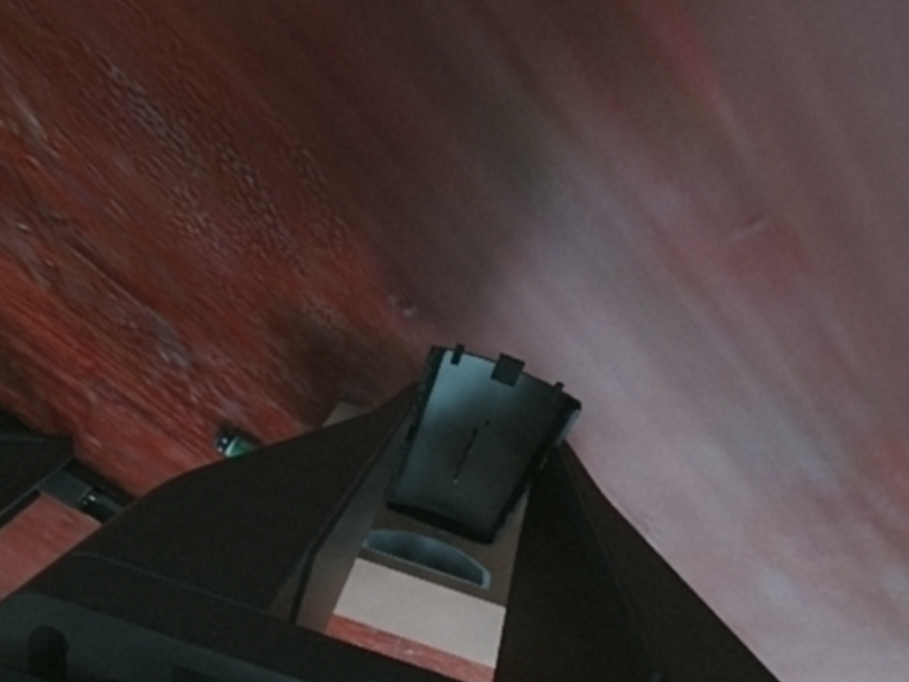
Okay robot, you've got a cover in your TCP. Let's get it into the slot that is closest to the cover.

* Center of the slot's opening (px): (426, 552)
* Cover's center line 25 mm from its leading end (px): (464, 465)
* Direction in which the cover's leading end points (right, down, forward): [-0.28, 0.73, 0.63]
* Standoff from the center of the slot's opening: 14.1 mm
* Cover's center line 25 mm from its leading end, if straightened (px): (458, 466)
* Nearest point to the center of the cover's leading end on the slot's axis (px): (436, 526)
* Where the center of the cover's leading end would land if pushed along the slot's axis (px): (428, 547)
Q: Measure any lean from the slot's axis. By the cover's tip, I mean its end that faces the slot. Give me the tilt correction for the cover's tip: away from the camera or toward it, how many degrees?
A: Away from the camera, 2°
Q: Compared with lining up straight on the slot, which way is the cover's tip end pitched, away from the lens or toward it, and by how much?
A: Toward the lens, 2°
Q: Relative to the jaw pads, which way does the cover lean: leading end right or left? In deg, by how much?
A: 0°
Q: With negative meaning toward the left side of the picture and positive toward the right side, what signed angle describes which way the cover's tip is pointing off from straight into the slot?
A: -3°
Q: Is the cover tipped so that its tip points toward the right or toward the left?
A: Its tip points toward the left.
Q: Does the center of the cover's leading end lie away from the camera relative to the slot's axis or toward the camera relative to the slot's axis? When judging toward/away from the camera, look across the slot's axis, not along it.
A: Away
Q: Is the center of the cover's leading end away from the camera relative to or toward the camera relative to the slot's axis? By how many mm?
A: Away, 2.0 mm
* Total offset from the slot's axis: 2.0 mm
